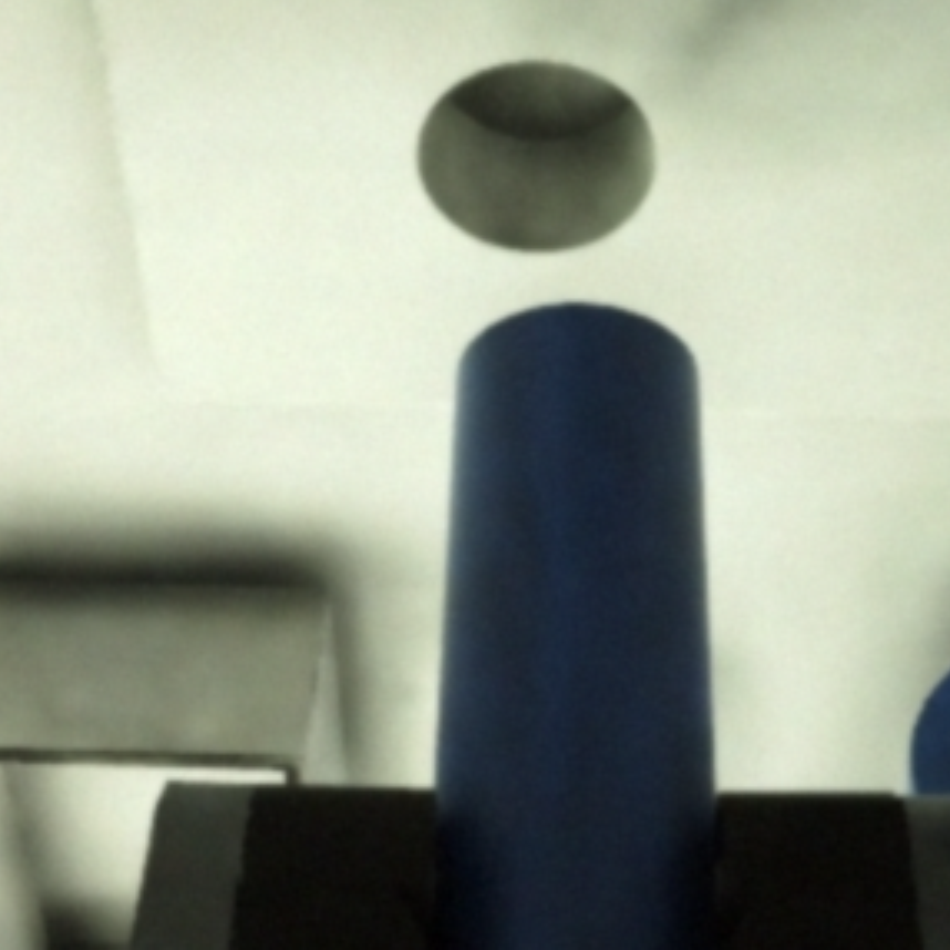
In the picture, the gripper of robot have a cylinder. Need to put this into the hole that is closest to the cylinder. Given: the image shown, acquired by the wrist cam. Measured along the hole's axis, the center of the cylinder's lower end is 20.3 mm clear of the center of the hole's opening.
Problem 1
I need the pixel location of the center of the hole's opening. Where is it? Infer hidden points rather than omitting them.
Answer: (536, 161)
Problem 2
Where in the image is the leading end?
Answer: (577, 377)
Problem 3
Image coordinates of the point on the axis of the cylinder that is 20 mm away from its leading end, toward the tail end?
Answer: (575, 635)
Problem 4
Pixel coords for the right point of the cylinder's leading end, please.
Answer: (699, 380)
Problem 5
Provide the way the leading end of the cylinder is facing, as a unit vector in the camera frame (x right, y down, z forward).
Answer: [0.02, -0.76, 0.64]
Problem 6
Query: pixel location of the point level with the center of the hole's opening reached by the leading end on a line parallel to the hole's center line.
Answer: (581, 185)
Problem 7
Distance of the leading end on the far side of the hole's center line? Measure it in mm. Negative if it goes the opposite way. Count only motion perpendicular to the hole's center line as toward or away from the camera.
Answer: 2
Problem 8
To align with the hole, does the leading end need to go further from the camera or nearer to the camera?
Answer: Nearer
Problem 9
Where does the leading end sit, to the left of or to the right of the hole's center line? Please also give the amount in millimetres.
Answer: 3 mm right
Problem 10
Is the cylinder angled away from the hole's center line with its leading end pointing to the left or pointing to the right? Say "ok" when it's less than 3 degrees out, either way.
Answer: ok
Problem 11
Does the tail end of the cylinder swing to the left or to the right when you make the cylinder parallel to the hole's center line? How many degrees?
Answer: 1 degree left
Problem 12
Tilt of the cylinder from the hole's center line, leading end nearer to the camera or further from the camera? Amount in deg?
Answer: 7 degrees nearer
